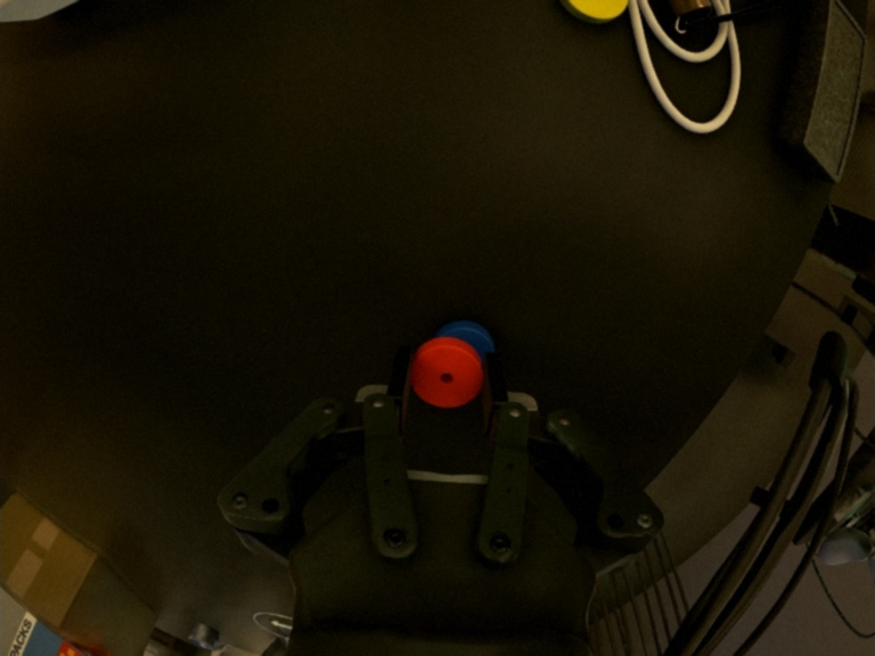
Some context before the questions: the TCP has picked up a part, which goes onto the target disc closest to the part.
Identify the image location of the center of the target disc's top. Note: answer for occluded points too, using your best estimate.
(463, 355)

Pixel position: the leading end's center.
(446, 367)

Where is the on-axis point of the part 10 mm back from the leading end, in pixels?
(446, 379)

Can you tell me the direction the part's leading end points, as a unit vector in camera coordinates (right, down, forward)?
[0.03, -0.44, 0.90]

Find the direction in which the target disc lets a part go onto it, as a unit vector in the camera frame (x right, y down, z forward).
[0.03, -0.47, 0.88]

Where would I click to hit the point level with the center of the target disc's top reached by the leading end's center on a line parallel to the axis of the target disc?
(447, 343)

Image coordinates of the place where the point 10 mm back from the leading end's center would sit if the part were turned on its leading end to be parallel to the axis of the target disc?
(446, 379)

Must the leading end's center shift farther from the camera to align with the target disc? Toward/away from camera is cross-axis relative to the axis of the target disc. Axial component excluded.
yes

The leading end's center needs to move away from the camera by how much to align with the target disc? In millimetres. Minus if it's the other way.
8
